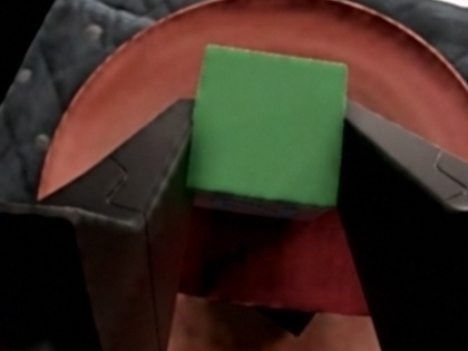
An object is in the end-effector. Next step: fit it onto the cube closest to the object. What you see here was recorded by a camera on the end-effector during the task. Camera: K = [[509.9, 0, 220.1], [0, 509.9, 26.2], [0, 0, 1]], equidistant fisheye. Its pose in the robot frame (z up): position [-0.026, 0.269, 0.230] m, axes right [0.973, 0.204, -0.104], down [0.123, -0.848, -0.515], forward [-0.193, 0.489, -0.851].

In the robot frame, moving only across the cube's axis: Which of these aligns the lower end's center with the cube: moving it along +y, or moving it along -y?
-y

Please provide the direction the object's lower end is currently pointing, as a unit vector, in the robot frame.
[-0.13, 0.04, -0.99]

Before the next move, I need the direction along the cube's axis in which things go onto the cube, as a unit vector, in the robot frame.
[0.00, 0.00, -1.00]

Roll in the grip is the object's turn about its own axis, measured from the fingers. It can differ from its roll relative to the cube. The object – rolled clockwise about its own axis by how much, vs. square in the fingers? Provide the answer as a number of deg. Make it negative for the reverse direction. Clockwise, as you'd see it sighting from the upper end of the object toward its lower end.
9

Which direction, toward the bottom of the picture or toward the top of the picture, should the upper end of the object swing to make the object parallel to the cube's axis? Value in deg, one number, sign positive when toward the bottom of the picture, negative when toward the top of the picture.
-4

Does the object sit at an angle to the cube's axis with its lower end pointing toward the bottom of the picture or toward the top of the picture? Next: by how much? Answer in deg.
4 degrees up

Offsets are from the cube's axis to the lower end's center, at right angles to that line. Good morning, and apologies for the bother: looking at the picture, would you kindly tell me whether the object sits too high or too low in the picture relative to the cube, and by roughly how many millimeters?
Too high, by 11.8 mm

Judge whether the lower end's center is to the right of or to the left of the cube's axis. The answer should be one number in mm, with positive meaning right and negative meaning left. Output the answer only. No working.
-5.9

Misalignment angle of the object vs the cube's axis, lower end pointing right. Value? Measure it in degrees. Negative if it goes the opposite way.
-7
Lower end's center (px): (257, 156)
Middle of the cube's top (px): (283, 207)
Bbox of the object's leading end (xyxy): [187, 92, 321, 222]
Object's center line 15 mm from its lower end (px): (262, 140)
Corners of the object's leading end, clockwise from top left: (207, 92), (321, 108), (309, 222), (187, 205)
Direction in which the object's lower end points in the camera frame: [-0.01, 0.46, 0.89]
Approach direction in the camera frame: [0.10, 0.52, 0.85]

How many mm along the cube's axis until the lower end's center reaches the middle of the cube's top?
Can't tell exactly from nearly end-on: about 0 to 13 mm. A look from the side would help.
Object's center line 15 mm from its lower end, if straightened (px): (254, 136)
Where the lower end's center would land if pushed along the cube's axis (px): (257, 162)
